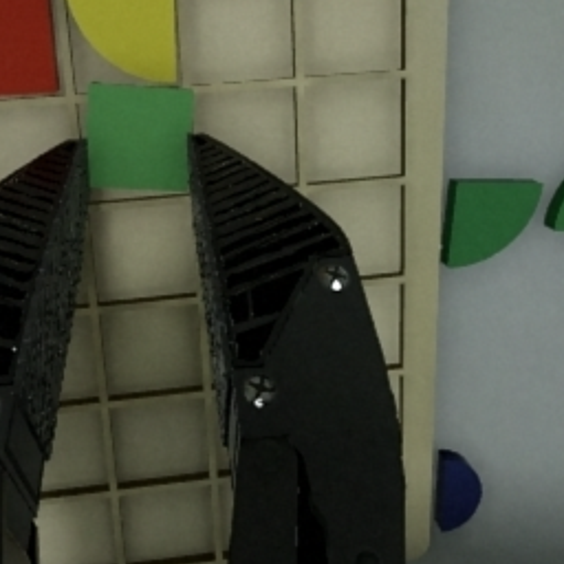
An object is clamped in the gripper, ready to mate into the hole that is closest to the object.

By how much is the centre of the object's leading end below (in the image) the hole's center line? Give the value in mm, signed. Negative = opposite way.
-4
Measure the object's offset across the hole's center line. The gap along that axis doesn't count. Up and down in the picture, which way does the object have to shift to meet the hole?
Down
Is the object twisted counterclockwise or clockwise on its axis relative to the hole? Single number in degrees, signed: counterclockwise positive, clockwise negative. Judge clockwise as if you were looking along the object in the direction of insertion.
-8
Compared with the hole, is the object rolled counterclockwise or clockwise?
Clockwise
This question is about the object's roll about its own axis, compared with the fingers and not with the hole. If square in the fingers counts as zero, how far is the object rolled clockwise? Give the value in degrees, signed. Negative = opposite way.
+6
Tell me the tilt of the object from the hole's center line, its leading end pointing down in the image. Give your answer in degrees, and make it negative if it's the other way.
+1
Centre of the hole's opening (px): (134, 150)
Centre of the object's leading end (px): (139, 135)
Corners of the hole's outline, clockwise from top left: (75, 102), (183, 94), (190, 196), (86, 205)
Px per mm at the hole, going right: 3.8
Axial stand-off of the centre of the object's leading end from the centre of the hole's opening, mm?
Can't tell exactly from nearly end-on: probably 0 to 14 mm. A side view would settle it.
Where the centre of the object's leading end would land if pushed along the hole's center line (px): (140, 134)
